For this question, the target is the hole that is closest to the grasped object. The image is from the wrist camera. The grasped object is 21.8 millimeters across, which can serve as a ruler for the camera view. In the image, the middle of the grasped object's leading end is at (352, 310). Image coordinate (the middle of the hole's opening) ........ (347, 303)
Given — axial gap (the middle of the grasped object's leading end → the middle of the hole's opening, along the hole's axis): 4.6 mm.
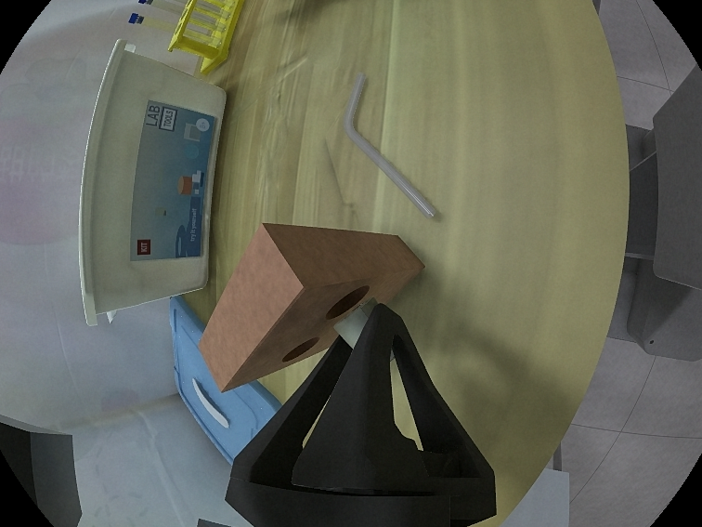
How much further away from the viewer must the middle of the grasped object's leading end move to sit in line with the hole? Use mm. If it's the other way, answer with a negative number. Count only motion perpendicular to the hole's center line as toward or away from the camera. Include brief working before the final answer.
Leading end at (352, 310), hole at (347, 303)
Gap along the axis ≈ 4.6 mm
Pushed straight in, it lands at (346, 302)
Its miss has a component of 1.2 px toward the viewer
Scale that way ≈ 0.55 px/mm
Offset = 1.2 / 0.55 = 2.2 mm
Final answer: 2.2
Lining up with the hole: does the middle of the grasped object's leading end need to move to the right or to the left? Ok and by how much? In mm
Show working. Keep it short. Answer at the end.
Leading end at (352, 310), hole at (347, 303)
Gap along the axis ≈ 4.6 mm
Pushed straight in, it lands at (346, 302)
Its miss has a component of 0.8 px to the left
Scale that way ≈ 2.29 px/mm
Offset = 0.8 / 2.29 = 0.3 mm
Final answer: 0.3 mm right
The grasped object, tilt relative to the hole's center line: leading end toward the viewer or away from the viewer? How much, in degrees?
14° toward
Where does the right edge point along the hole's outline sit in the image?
(369, 286)
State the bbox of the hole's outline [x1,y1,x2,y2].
[325, 285, 369, 319]
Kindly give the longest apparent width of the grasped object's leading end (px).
51
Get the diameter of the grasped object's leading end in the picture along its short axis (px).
2
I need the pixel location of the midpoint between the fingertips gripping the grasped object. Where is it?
(371, 322)
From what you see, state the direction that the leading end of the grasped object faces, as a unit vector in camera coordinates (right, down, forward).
[-0.61, -0.78, 0.10]
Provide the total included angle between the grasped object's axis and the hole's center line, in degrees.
14
